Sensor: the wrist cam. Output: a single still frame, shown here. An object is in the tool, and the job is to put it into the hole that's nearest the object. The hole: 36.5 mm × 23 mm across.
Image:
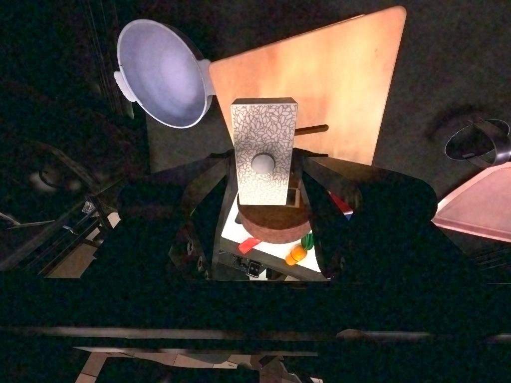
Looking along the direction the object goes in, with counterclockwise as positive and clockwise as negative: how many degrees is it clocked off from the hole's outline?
10°

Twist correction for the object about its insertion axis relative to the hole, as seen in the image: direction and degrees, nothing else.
clockwise 10°

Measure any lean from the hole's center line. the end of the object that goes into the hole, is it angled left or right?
left

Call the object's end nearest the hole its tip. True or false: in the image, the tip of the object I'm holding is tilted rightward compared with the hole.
False

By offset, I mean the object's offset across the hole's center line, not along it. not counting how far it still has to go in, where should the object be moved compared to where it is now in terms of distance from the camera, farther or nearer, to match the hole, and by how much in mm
farther, 23.8 mm

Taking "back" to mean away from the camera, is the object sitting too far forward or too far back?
too far forward

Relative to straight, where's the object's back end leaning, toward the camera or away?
It's leaning away from the camera.

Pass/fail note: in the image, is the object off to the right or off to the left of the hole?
Off to the left
